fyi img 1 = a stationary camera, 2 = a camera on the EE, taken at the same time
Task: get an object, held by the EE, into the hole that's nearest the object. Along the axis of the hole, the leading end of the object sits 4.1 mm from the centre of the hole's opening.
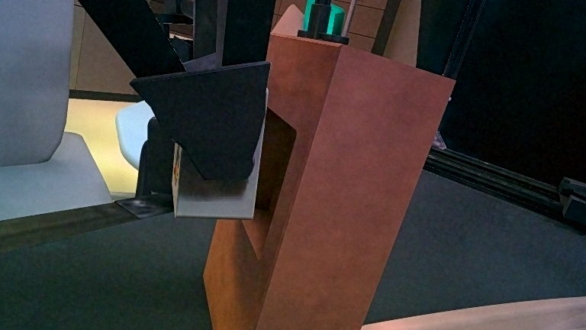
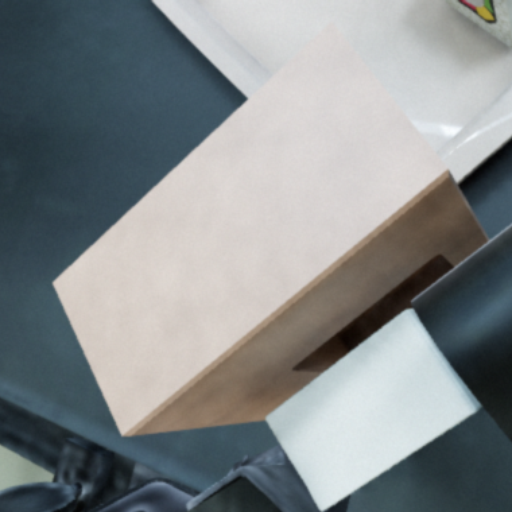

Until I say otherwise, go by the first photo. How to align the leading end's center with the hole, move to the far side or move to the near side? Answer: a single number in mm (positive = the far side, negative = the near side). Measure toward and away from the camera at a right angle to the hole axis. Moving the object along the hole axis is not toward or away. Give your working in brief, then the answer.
The first photo: leading end at (248, 145), hole at (260, 174)
The second photo: leading end at (370, 355), hole at (394, 324)
Let g be the gap along the axis, d the offset away from the first photo's camera, and s the offset downward in the first photo
s ≈ -8.3 mm
In the first photo it looks 5.3 mm out along the axis: 0.95 g + 0.31 d + 0.01 s = 5.3
In the second photo it looks -8.2 mm across the axis (right is positive): -0.88 d + 0.48 s = -8.2
Solving: g = 4.1 mm, d = 4.8 mm
Answer: -4.8
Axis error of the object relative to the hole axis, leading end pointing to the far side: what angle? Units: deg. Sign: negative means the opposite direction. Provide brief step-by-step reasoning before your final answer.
If it were straight, the object would be seen about 75° from end-on
It's seen about 78° from end-on
Its back end leans 78 - 75 = 3° to the far side, so its leading end points to the near side
Answer: -3
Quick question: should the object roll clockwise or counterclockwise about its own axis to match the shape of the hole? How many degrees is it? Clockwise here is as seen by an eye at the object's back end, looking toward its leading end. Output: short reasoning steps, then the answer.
Across its leading end, its midline runs from (242, 202) to (255, 85)
Matched to the hole, that would run from (241, 199) to (257, 86)
So it's rolled about 7° counterclockwise
Answer: 7 degrees clockwise
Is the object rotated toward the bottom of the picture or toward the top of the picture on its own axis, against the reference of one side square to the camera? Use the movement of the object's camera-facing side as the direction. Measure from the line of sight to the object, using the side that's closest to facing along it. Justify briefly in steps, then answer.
Across its leading end, its midline runs from (242, 202) to (255, 85)
Square to the camera, that would run from (243, 204) to (253, 86)
So it's rolled about 9° toward the bottom of the picture
Answer: down
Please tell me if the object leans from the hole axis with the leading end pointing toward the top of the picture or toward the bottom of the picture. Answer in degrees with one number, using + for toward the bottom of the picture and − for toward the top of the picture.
-6
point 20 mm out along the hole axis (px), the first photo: (196, 163)
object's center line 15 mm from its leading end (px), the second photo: (408, 413)
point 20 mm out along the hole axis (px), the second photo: (443, 396)
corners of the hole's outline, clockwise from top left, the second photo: (289, 370), (439, 252), (476, 289), (364, 374)
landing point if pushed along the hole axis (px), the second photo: (360, 340)
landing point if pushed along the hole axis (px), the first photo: (260, 147)
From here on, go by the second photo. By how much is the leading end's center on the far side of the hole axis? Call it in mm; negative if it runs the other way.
-4.7
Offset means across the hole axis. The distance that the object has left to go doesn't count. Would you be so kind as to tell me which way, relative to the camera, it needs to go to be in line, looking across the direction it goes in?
Away from the camera
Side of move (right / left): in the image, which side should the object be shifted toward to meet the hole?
Right
